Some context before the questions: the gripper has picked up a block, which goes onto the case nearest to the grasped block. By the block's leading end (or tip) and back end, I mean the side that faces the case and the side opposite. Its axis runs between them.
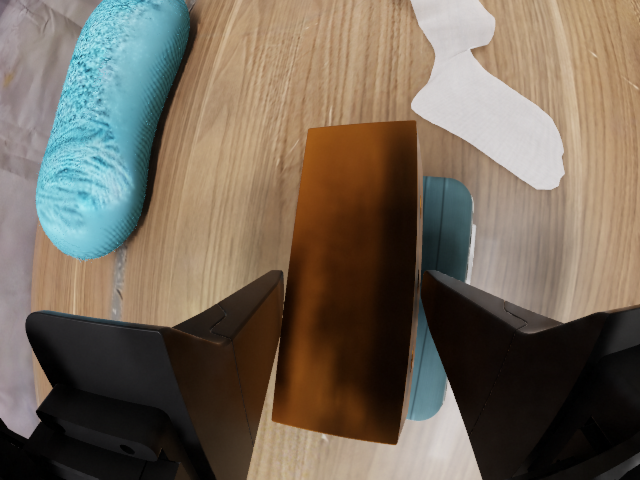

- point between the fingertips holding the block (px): (347, 285)
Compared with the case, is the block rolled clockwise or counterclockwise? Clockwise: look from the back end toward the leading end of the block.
counterclockwise
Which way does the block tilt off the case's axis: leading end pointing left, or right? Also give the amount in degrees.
1.1 deg left
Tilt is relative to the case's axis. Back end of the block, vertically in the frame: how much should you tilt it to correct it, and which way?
9.8°, down
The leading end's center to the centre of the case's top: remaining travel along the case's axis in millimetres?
Unclear from nearly end-on: about 5 to 21 mm. A look from the side would help.
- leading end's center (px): (372, 284)
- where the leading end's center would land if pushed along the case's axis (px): (376, 284)
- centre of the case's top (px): (374, 295)
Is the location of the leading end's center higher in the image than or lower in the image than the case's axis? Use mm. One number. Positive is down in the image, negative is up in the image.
-5
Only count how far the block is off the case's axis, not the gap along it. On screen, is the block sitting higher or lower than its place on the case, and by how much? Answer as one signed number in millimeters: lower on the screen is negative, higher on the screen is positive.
+5 mm
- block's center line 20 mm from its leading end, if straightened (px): (360, 287)
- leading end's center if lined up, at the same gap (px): (370, 296)
